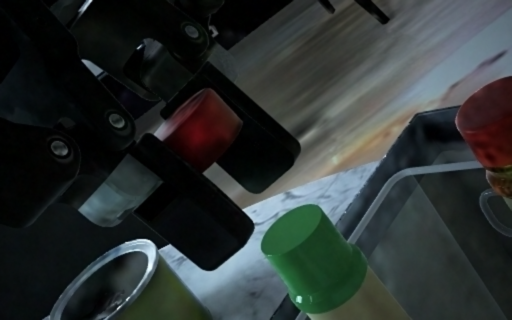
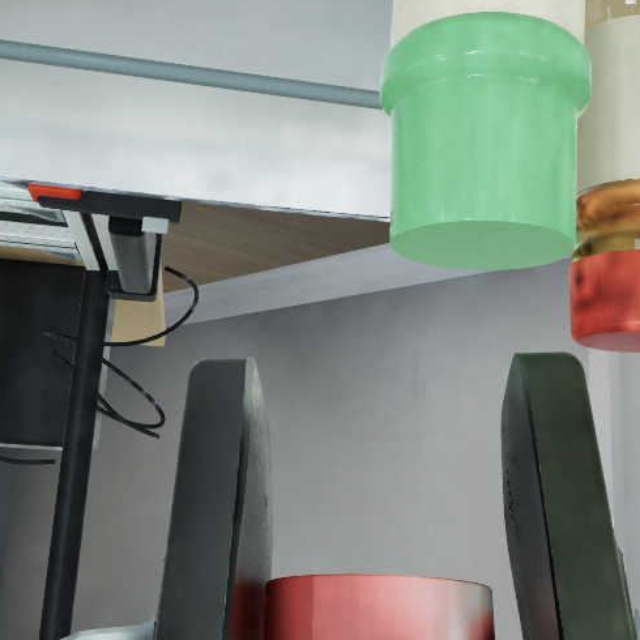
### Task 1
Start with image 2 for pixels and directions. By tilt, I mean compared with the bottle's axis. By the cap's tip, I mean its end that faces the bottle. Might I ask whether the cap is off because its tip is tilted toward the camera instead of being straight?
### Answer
No
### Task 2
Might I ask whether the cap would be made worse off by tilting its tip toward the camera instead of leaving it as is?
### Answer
No
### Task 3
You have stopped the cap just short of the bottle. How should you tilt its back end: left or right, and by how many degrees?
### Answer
Left, 2°
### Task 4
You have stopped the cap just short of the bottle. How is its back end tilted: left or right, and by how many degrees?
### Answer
Right, 2°
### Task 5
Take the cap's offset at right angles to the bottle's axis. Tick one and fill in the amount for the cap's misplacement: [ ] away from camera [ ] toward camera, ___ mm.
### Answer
Away from camera, 2 mm
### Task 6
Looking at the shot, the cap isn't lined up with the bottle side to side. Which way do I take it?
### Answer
Right
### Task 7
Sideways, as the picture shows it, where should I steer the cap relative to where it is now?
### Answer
Further right
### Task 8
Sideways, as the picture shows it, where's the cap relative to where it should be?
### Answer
Too far left
